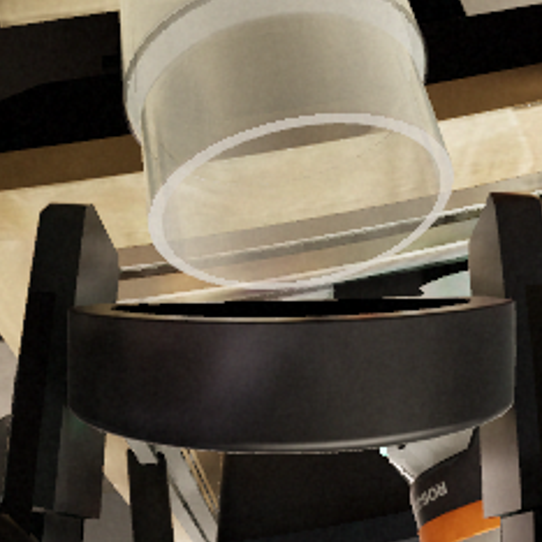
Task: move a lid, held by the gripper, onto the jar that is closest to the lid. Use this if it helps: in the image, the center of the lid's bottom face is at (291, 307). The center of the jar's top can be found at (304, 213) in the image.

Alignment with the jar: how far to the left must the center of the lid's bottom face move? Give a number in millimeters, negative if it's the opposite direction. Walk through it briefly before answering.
Leading end at (291, 307), jar at (304, 213)
Gap along the axis ≈ 16.1 mm
Pushed straight on, it lands at (270, 195)
Its miss has a component of 29.5 px to the left
Scale that way ≈ 7.78 px/mm
Offset = 29.5 / 7.78 = 3.8 mm
Answer: -3.8
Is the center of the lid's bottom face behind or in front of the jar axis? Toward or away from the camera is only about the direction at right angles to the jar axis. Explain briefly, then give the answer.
Leading end at (291, 307), jar at (304, 213)
Gap along the axis ≈ 16.1 mm
Pushed straight on, it lands at (270, 195)
Its miss has a component of 24.5 px toward the viewer
Scale that way ≈ 4.2 px/mm
Offset = 24.5 / 4.2 = 5.8 mm
Answer: in front
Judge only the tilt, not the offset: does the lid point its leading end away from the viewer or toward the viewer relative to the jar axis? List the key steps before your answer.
If it were straight, the lid would be seen about 64° from end-on
It's seen about 93° from end-on
Its rear end leans 93 - 64 = 29° away from the viewer, so its leading end points toward the viewer
Answer: toward
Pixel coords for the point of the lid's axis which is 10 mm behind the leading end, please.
(292, 391)
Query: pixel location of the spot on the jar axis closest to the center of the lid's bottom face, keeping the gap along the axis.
(326, 321)
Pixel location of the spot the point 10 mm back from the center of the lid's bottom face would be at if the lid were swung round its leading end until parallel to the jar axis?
(305, 385)
